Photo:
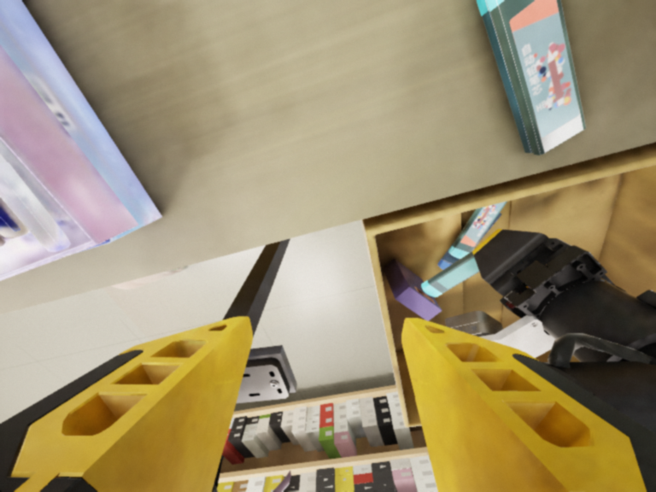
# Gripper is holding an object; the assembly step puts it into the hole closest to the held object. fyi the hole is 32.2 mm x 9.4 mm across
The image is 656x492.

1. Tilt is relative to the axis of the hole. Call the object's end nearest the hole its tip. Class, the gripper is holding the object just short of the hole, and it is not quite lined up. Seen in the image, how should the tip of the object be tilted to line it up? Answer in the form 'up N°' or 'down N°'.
down 7°
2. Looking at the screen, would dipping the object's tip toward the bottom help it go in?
Yes
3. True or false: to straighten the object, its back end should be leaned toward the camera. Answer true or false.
false
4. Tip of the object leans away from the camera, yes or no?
Yes
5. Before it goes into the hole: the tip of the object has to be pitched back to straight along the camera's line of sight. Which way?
Toward the lens
